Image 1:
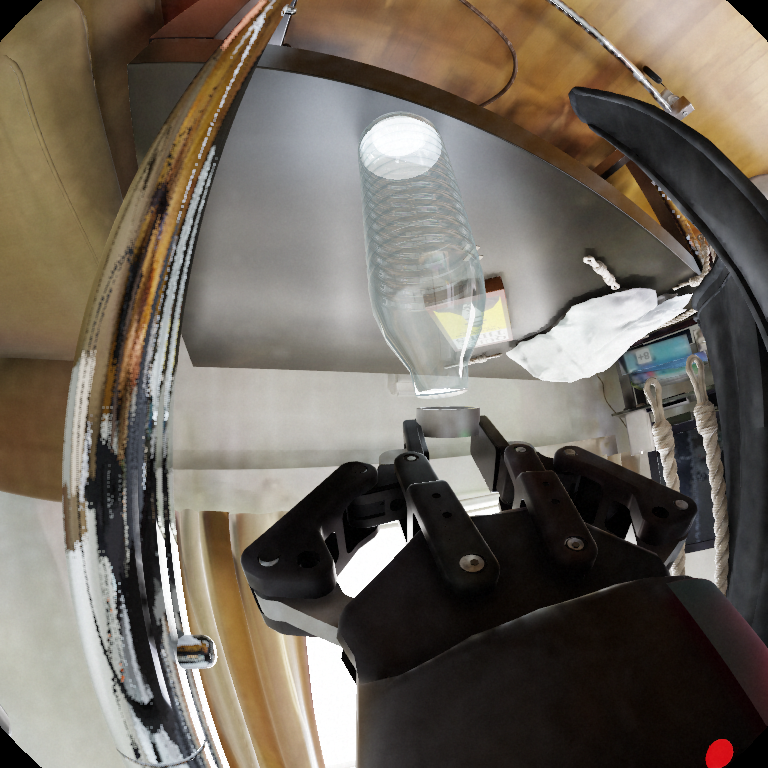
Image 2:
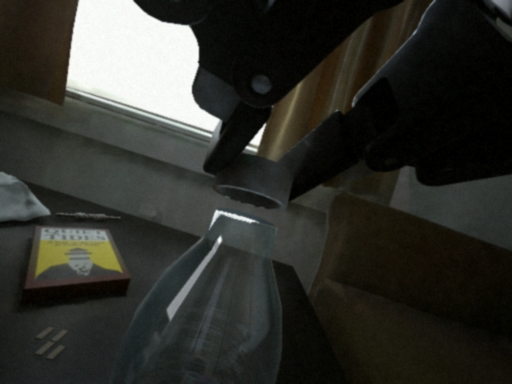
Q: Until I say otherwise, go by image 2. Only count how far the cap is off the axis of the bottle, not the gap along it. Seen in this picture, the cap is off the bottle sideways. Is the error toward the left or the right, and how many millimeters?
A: Toward the left, 1.5 mm

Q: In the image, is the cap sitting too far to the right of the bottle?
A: No

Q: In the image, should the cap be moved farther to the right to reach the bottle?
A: Yes

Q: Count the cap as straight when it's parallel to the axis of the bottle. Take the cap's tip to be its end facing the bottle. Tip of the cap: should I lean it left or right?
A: Left.

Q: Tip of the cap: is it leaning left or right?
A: Right.

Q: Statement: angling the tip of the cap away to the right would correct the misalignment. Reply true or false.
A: false

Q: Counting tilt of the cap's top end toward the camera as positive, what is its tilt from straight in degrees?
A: -15.4°

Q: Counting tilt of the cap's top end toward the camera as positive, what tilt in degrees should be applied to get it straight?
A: 15.4°

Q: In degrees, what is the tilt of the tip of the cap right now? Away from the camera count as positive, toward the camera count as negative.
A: -15.4°
